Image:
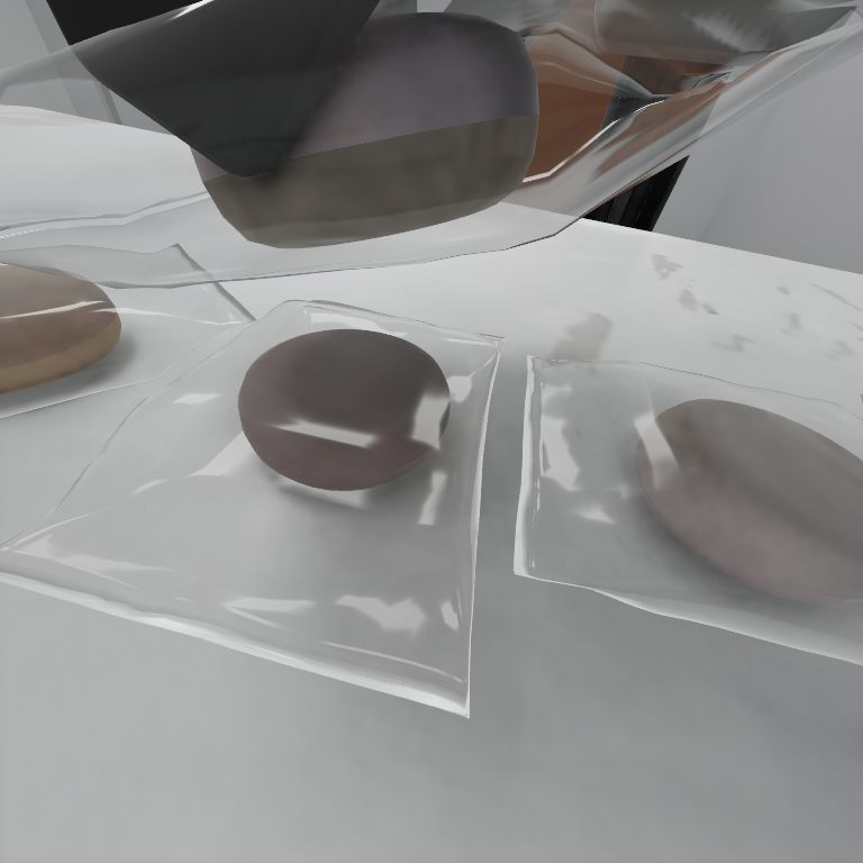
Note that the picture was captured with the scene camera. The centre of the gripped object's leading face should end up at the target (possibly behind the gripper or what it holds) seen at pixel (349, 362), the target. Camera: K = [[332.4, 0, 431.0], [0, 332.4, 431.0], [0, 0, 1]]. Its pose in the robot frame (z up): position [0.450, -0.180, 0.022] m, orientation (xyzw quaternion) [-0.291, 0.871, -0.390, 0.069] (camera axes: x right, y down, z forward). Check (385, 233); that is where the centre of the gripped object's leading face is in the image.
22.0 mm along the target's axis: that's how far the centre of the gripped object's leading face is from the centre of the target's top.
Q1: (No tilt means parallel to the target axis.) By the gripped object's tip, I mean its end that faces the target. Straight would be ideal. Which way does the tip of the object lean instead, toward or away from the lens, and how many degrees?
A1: Toward the lens, 7°
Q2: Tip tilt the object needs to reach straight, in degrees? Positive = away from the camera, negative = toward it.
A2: +7°
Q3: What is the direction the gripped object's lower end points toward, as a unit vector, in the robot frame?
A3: [-0.25, -0.09, -0.96]
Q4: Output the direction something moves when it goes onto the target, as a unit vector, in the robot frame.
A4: [0.00, 0.00, -1.00]
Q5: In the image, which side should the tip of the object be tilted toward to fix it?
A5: Left
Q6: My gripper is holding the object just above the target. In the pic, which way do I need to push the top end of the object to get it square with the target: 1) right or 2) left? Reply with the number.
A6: 1
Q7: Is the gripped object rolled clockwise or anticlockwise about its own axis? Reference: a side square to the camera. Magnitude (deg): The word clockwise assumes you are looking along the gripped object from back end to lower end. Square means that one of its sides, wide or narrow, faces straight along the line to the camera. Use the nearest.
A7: clockwise, 23°
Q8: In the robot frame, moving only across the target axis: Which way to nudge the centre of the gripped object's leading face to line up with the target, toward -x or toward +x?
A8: +x
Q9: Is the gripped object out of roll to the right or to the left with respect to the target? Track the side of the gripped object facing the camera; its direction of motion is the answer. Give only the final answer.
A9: left
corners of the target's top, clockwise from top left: (119, 409), (291, 292), (489, 332), (456, 493)
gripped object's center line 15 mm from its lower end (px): (354, 91)
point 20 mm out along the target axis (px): (340, 245)
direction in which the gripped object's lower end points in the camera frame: [0.15, 0.76, 0.63]
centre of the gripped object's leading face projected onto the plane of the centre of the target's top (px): (383, 360)
